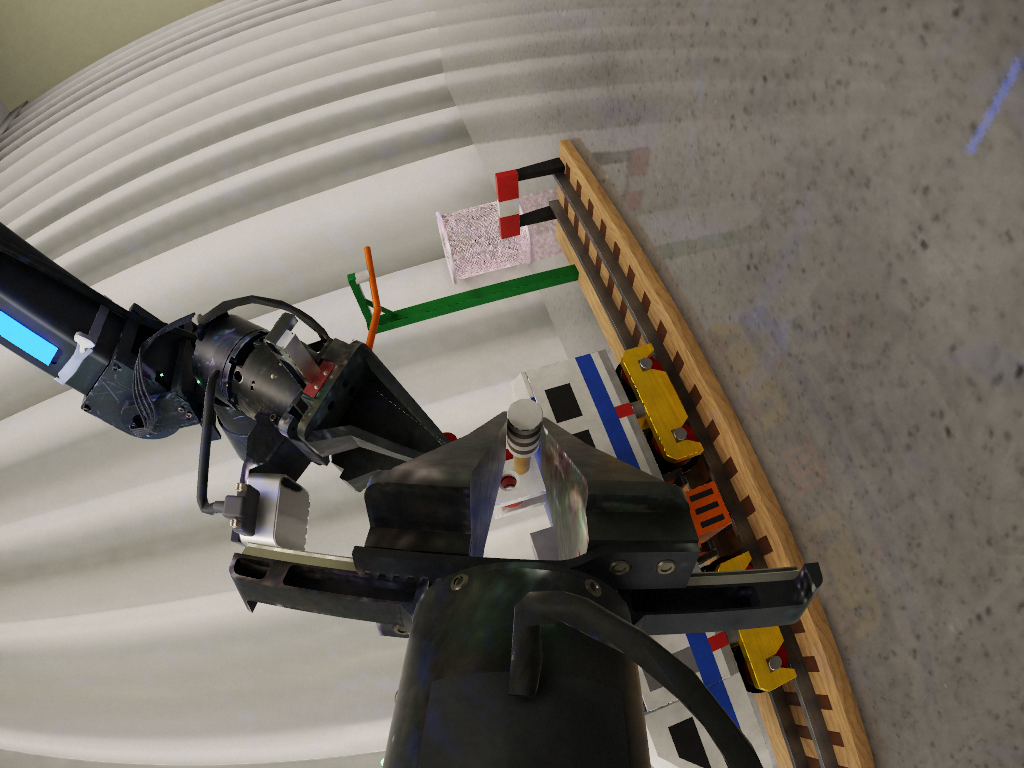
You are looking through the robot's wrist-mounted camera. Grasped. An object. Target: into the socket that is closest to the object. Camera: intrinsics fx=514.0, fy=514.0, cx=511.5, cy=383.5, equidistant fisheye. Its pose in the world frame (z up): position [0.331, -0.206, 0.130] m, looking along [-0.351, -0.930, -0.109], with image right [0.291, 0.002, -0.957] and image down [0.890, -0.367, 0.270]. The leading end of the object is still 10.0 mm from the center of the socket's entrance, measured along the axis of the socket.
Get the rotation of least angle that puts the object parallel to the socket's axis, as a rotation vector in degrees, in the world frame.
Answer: [2, 0, 0]
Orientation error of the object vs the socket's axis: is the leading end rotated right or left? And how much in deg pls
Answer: left, 2 deg
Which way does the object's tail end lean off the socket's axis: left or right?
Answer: right
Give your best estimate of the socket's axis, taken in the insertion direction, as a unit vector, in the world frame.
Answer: [0.14, -0.99, 0.02]
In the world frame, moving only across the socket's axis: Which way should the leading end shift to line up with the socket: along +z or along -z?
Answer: +z
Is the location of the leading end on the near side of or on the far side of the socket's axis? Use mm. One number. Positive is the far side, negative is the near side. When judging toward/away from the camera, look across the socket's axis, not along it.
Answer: 0.8
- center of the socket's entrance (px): (508, 480)
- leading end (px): (521, 472)
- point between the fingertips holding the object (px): (525, 423)
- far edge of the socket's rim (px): (507, 471)
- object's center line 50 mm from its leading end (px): (524, 429)
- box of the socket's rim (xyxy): [498, 471, 518, 489]
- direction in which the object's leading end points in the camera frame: [-0.01, 0.51, 0.86]
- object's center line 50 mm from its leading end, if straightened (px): (520, 430)
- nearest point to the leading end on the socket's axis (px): (507, 474)
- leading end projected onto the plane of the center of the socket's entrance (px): (521, 478)
